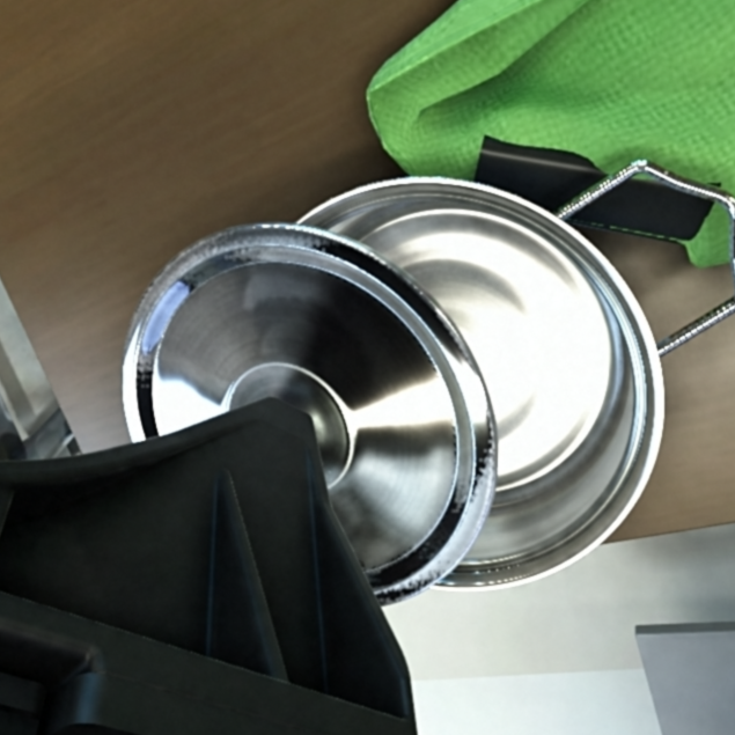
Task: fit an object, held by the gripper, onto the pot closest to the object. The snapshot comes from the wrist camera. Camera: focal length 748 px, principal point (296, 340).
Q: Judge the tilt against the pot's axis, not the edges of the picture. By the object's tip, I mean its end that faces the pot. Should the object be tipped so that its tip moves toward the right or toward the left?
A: Its tip should move toward the left.

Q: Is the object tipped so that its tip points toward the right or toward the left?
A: Its tip points toward the right.

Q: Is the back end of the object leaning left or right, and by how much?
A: Left, 4°

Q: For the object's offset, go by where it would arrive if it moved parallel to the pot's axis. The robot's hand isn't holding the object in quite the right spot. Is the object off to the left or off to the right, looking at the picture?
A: It's off to the left.

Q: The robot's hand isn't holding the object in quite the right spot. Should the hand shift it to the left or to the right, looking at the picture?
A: It should shift it to the right.

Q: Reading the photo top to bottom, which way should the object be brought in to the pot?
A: Toward the top

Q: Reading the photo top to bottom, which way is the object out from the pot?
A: Toward the bottom
